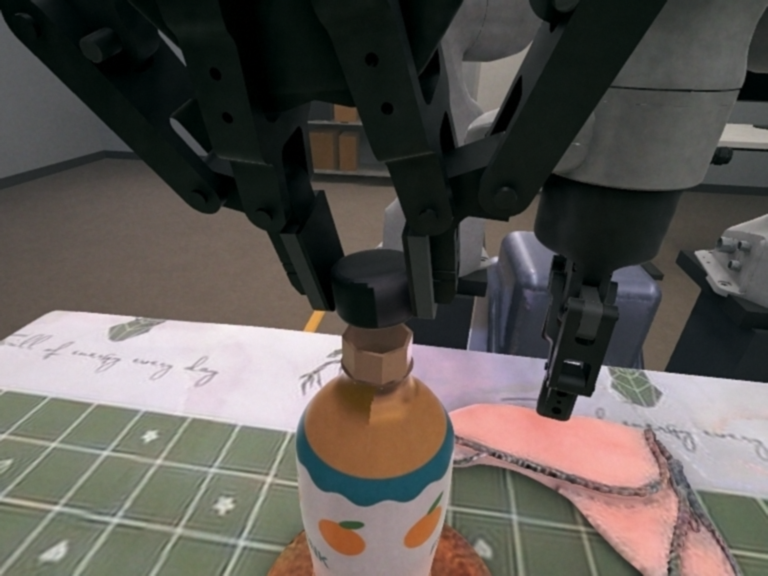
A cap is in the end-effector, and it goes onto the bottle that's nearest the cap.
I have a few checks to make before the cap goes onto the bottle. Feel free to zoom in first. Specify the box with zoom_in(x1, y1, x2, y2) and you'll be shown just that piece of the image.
zoom_in(290, 210, 460, 380)
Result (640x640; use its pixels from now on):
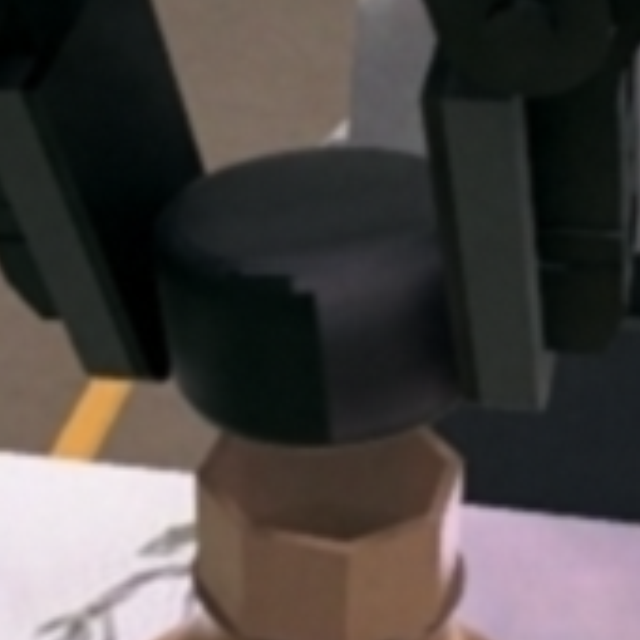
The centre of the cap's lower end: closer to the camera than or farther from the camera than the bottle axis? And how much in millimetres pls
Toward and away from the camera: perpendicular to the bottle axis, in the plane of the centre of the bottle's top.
8.0 mm farther
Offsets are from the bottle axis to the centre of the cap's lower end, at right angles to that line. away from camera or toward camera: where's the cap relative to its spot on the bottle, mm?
away from camera, 8.0 mm
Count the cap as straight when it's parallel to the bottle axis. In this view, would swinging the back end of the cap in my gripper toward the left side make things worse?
Yes
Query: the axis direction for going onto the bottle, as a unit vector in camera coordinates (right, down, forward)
[-0.03, 0.87, 0.49]
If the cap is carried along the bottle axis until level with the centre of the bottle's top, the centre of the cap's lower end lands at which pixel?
(332, 418)
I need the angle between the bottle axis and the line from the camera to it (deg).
55
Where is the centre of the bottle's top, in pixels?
(332, 467)
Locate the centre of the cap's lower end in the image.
(333, 370)
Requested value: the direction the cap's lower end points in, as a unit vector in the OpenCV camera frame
[0.09, 0.88, 0.47]
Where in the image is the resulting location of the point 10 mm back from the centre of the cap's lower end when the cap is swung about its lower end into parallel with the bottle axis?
(336, 277)
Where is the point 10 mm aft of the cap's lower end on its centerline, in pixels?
(323, 277)
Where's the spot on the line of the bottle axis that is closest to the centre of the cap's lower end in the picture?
(333, 418)
